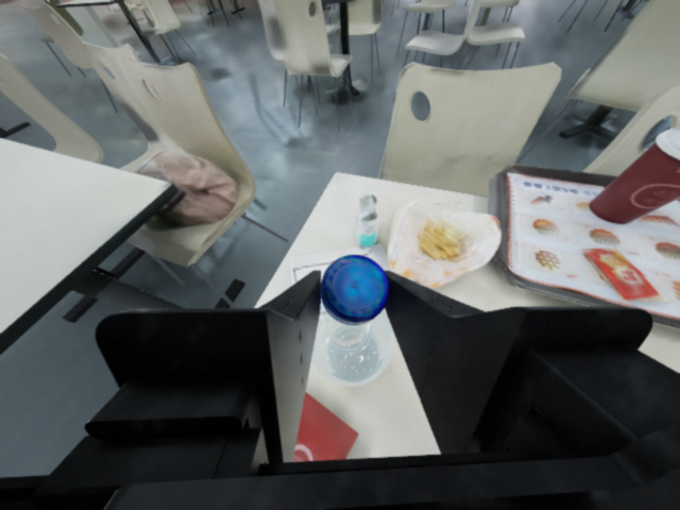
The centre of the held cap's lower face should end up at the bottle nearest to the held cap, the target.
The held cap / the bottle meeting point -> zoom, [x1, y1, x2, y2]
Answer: [280, 220, 430, 370]
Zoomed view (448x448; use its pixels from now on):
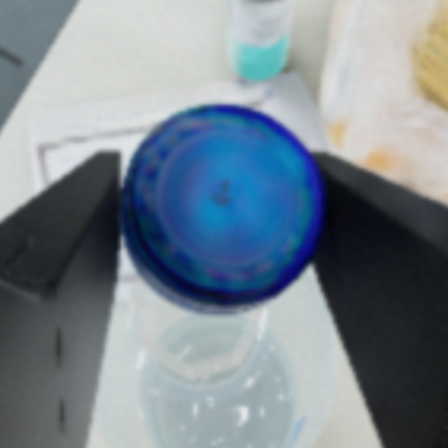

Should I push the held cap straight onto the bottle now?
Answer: No. Tilt the held cap's rear end 7.6 degrees to the left and 9.8 degrees away from the viewer, pivoting on its bottom. Move the held cap 6 mm to the left and 7 mm toward the viewer. Then slide it straight on.
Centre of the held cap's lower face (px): (213,218)
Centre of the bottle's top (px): (196,299)
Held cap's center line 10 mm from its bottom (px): (221,204)
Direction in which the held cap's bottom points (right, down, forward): [-0.07, 0.38, 0.92]

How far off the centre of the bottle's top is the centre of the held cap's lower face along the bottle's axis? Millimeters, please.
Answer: Can't tell exactly from nearly end-on: probably 21 to 35 mm. A side view would settle it.
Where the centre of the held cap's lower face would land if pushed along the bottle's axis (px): (218,262)
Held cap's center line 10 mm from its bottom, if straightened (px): (211,195)
